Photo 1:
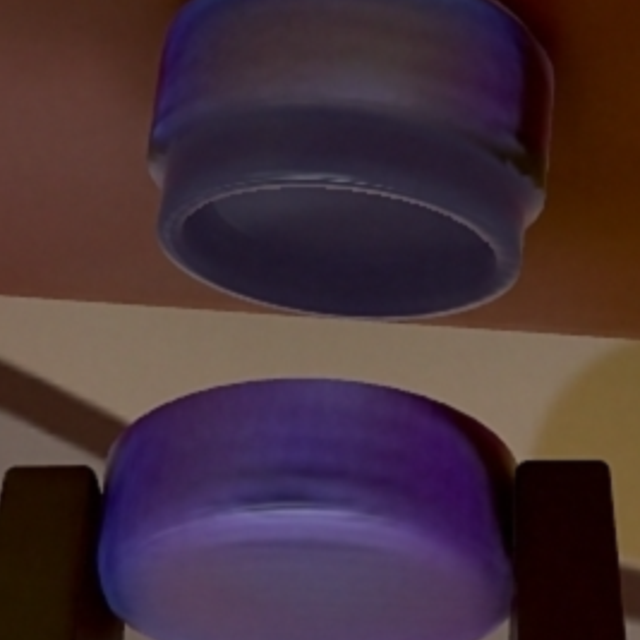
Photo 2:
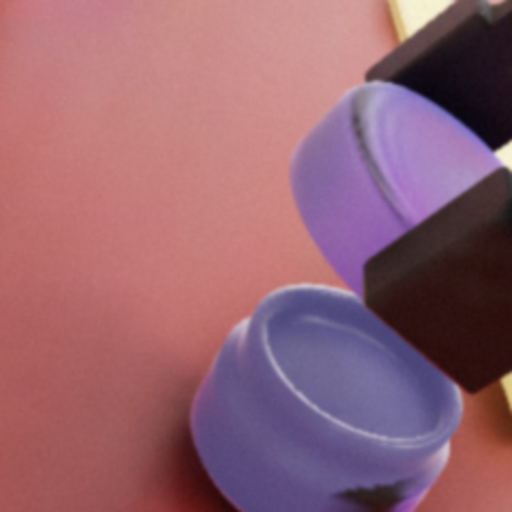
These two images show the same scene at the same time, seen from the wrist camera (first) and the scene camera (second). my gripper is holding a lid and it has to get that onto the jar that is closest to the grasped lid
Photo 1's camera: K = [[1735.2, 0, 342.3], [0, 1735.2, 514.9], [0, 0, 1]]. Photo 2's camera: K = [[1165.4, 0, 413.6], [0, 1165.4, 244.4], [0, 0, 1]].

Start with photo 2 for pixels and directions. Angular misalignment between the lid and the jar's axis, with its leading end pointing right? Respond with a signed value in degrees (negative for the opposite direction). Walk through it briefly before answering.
Leading end at [401, 239]
10 mm back along its center line: [455, 189]
If it were straight, that would be at [438, 176]
The difference has a component of 20.9 px right
At about 8.27 px/mm, that's 20.9 / 8.27 = 2.5 mm
Its rear end leans asin(2.5 / 10) = 14° that way, so its leading end points left
Answer: -14
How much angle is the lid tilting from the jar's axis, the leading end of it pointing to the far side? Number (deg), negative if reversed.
0
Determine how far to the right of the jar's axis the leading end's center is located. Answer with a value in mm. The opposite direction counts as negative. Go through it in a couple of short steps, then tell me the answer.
Leading end at [401, 239], jar at [360, 361]
Gap along the axis ≈ 19.4 mm
Pushed straight on, it lands at [335, 351]
Its miss has a component of 27.0 px left
Scale that way ≈ 7.53 px/mm
Offset = 27.0 / 7.53 = 3.6 mm
Answer: -3.6
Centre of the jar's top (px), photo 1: [337, 256]
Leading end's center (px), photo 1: [312, 486]
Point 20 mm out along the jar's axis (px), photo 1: [314, 483]
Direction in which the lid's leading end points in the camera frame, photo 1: [0.02, -0.89, 0.46]
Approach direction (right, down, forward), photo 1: [0.10, -0.97, 0.23]
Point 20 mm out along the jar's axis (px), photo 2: [429, 247]
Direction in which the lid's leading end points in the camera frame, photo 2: [-0.66, 0.61, 0.45]
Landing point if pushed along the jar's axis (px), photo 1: [335, 272]
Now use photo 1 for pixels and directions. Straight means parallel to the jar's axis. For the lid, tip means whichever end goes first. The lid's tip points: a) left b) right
a
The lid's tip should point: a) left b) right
b
